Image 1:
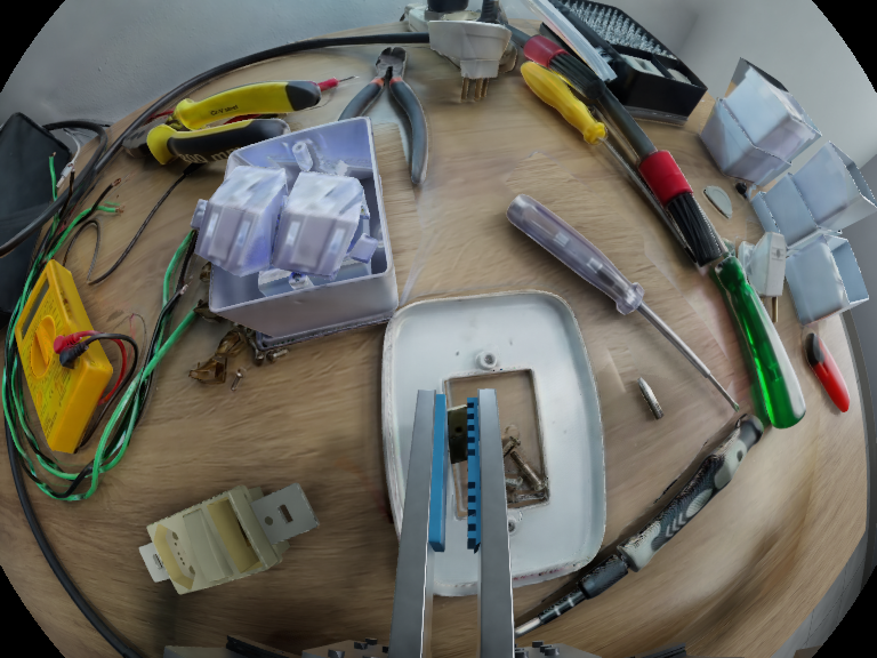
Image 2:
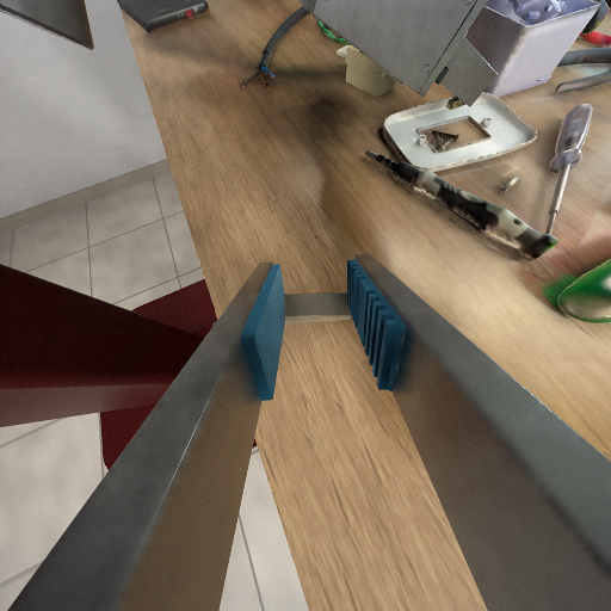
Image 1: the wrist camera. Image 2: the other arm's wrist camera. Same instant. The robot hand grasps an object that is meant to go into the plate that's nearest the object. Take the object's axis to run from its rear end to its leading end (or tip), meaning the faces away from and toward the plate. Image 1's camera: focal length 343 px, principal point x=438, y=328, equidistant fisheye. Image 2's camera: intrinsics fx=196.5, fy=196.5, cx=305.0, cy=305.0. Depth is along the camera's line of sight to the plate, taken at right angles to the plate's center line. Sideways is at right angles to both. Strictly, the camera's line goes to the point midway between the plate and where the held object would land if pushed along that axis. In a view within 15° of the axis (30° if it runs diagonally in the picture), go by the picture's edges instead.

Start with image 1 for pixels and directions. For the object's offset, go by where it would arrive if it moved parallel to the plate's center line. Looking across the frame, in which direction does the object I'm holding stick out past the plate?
To the left.
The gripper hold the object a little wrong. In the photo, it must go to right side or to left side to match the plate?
Right side
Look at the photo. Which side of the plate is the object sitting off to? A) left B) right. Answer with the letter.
A
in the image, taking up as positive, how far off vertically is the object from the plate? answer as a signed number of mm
+4.7 mm
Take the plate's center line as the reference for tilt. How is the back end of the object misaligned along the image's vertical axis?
Tilted down
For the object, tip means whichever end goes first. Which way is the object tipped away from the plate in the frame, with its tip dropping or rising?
rising
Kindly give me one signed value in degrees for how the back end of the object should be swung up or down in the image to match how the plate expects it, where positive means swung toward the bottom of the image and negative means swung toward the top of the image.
-9°
